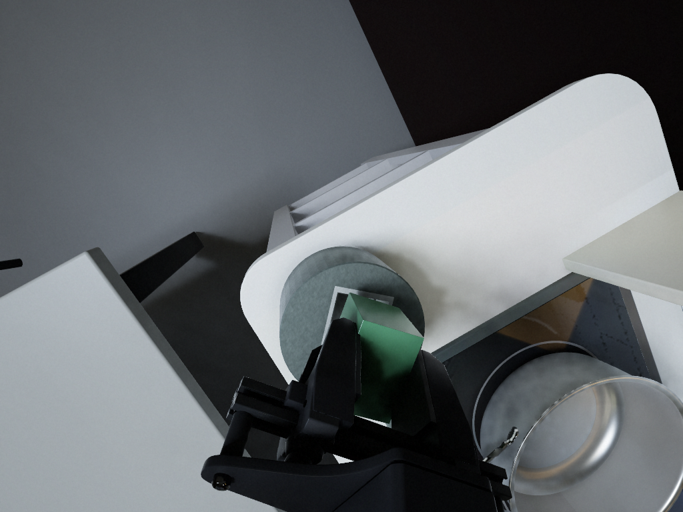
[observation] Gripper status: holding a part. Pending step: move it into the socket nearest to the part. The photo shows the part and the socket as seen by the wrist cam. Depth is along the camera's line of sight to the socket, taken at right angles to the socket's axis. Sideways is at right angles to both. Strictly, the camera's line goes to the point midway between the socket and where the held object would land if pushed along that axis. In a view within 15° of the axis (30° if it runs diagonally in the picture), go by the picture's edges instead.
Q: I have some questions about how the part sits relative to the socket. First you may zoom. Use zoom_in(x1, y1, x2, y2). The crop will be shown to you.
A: zoom_in(280, 250, 430, 400)
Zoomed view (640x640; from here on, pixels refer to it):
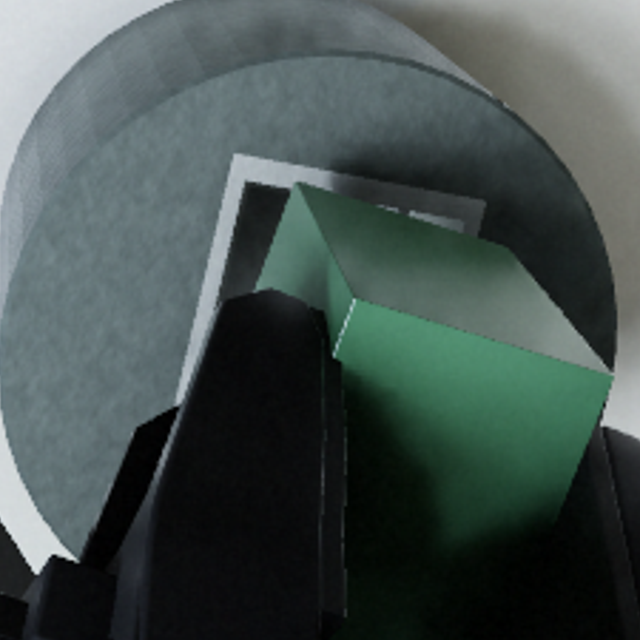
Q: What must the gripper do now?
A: Twist the part 6° counterclockwise, as seen from its tail end. Move the part 2 mm left and 2 mm away from the camera. Then guide it straight in.
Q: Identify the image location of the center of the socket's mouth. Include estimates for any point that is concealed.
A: (316, 359)
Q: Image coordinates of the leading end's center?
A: (343, 369)
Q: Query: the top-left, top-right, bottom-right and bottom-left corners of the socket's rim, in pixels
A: (245, 180), (465, 221), (384, 528), (169, 496)
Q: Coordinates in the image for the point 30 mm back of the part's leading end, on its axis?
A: (397, 495)
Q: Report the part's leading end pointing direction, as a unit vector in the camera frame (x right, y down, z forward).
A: [-0.12, -0.20, 0.97]
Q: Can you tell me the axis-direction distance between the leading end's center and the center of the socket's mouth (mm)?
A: 10 mm
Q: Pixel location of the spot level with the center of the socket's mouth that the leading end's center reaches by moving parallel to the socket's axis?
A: (326, 335)
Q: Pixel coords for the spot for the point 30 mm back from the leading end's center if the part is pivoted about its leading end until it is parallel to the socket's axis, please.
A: (406, 493)
